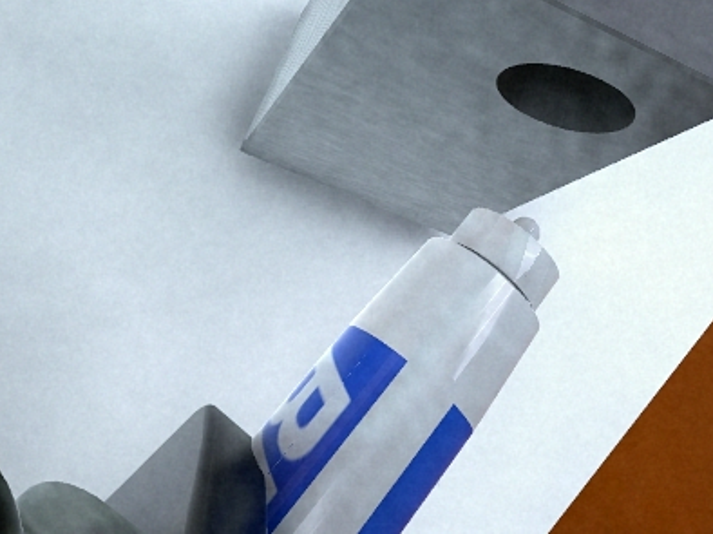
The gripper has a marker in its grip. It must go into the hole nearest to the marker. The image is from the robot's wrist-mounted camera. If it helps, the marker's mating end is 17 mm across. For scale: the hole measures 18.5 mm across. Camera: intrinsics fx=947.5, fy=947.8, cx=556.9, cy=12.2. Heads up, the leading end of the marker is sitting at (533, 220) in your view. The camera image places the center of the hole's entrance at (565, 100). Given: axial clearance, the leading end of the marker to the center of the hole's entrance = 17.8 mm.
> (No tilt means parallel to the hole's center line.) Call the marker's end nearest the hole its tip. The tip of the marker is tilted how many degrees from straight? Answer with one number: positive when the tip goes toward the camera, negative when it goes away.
-4°
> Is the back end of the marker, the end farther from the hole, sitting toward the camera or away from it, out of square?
Toward the camera
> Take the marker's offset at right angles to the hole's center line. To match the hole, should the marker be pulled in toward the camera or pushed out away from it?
Pushed out
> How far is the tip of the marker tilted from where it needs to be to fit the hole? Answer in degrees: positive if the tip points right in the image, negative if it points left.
+22°
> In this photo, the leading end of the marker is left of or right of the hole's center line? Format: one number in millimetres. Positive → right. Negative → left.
0
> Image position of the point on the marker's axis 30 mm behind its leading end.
(357, 447)
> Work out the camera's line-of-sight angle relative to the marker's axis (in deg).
70°
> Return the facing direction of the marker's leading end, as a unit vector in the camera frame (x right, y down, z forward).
[0.58, -0.64, 0.50]
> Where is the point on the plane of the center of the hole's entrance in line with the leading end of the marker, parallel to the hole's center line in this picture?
(570, 87)
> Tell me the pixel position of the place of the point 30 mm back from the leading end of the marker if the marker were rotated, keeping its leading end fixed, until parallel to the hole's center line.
(456, 502)
